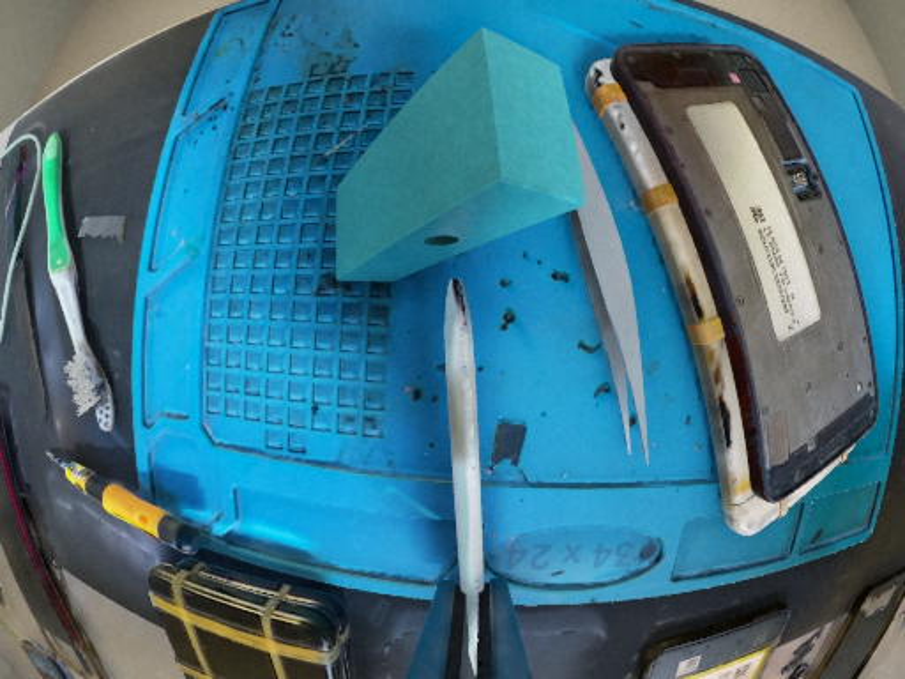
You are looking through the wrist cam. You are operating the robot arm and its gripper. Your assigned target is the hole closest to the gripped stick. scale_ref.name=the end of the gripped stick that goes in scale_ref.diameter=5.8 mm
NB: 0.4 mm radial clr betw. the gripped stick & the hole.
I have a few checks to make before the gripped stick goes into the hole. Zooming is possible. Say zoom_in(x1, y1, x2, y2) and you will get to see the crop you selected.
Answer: zoom_in(340, 200, 590, 450)
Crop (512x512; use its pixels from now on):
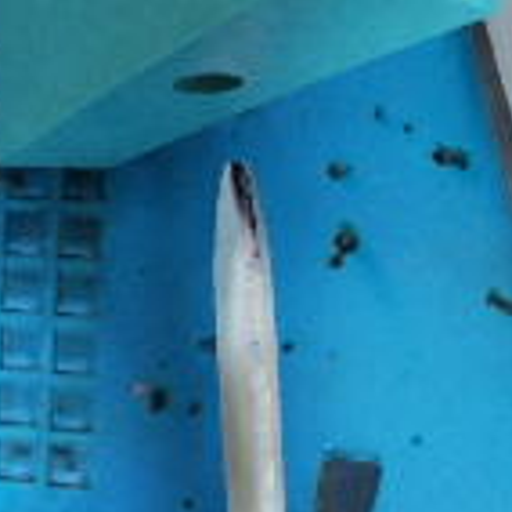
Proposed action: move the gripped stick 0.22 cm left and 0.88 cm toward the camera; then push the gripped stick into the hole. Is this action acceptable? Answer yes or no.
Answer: No. Tilt the gripped stick's back end 7 deg toward the camera, pivoting on its leading end. Then make that move, and guide it straight in.
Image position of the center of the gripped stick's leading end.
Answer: (236, 162)
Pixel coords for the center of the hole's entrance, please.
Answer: (208, 84)
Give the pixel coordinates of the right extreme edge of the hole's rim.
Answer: (244, 82)
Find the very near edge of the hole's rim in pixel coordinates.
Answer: (207, 73)
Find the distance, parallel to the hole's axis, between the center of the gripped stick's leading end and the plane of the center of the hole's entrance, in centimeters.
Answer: 0.59 cm
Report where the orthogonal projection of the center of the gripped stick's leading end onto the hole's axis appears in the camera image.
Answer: (211, 146)
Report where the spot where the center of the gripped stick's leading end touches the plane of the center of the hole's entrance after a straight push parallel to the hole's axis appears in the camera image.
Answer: (232, 106)
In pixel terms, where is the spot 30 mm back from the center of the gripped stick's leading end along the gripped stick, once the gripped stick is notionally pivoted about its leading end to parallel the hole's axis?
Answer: (253, 458)
